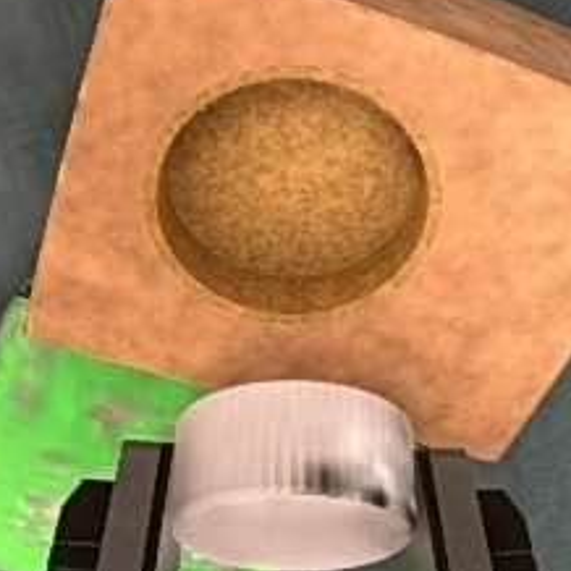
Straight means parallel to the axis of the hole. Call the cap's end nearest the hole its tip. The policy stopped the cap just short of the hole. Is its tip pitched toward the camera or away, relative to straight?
Its tip is pitched toward the camera.

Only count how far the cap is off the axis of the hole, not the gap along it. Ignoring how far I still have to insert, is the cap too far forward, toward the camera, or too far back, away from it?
It's too far back.

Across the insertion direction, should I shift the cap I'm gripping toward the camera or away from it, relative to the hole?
I should shift it toward the camera.

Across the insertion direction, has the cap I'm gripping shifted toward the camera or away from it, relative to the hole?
It has shifted away from the camera.
